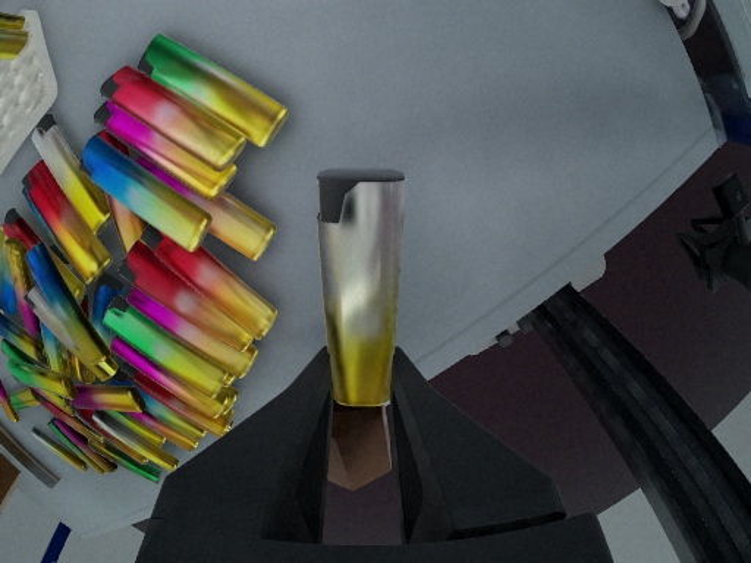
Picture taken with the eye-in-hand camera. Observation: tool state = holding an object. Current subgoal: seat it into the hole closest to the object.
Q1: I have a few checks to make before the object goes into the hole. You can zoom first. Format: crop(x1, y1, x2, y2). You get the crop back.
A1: crop(250, 220, 520, 490)
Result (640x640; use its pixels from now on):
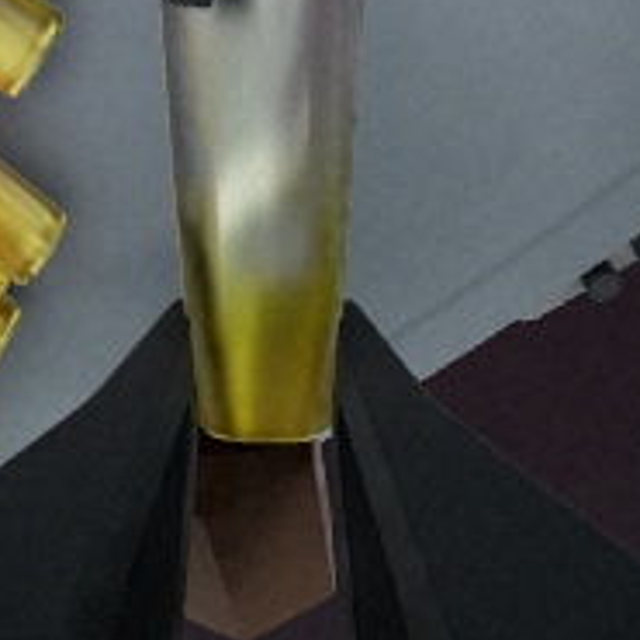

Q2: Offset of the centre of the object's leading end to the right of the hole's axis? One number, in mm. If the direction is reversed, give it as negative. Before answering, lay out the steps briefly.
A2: Leading end at [265, 420], hole at [211, 429]
Gap along the axis ≈ 3.9 mm
Pushed straight in, it lands at [269, 437]
Its miss has a component of 54.6 px to the right
Scale that way ≈ 6.27 px/mm
Offset = 54.6 / 6.27 = 8.7 mm
Answer: +8.7

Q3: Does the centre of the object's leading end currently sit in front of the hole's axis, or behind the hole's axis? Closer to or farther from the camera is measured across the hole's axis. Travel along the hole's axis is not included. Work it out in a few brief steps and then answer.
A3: Leading end at [265, 420], hole at [211, 429]
Gap along the axis ≈ 3.9 mm
Pushed straight in, it lands at [269, 437]
Its miss has a component of 20.6 px toward the viewer
Scale that way ≈ 4.33 px/mm
Offset = 20.6 / 4.33 = 4.8 mm
Answer: In front

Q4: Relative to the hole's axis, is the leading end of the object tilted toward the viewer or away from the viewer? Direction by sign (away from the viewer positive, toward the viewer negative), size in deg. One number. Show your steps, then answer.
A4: If it were straight, the object would be seen about 46° from end-on
It's seen about 37° from end-on
Its rear end leans 46 - 37 = 9° toward the viewer, so its leading end points away from the viewer
Answer: +9

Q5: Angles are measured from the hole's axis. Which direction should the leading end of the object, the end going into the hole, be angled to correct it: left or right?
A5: right

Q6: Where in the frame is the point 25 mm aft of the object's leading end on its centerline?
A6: [264, 307]

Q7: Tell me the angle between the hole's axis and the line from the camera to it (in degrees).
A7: 47

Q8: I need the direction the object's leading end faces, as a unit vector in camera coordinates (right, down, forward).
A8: [-0.02, 0.83, 0.56]
